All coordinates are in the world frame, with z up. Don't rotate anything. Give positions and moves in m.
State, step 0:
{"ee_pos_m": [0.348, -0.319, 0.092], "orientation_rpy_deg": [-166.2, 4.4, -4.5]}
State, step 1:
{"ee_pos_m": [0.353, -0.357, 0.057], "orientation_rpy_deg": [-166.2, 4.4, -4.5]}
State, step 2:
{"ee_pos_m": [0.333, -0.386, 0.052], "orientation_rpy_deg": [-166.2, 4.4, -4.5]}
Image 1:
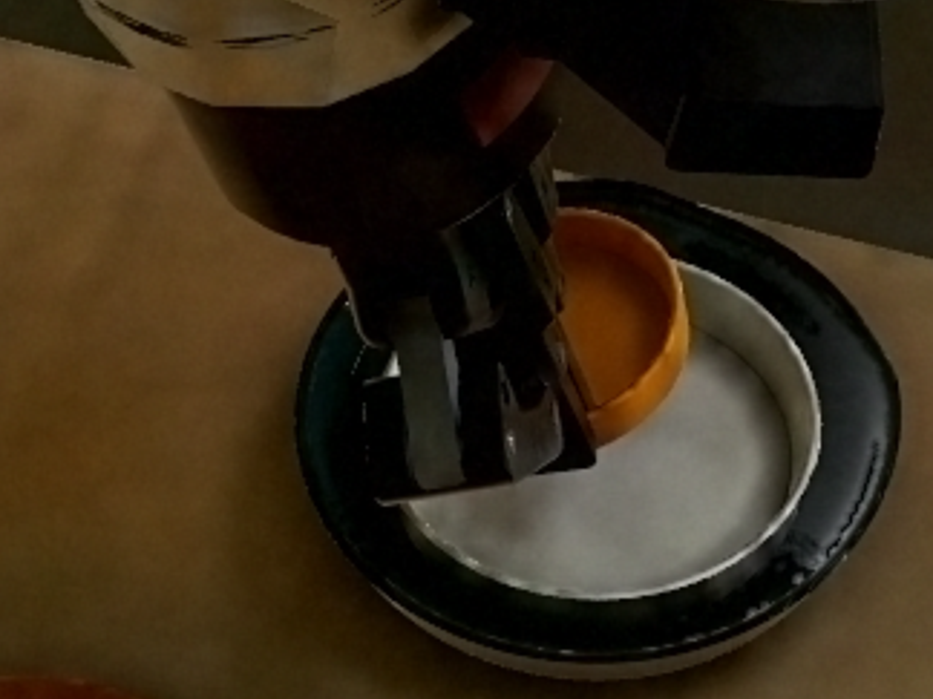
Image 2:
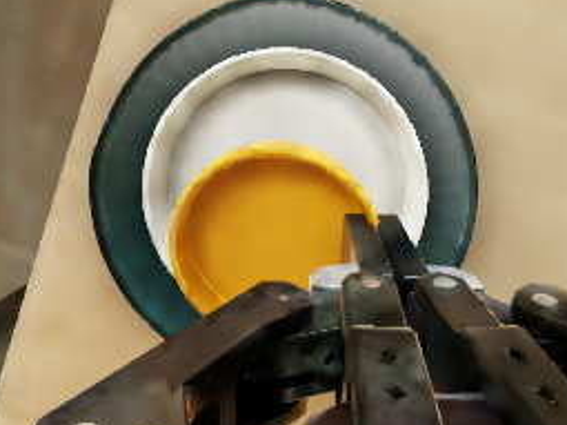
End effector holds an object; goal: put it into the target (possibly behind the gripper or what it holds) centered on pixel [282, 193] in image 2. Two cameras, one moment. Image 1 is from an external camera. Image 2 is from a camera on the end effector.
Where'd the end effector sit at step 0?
[0.348, -0.319, 0.092]
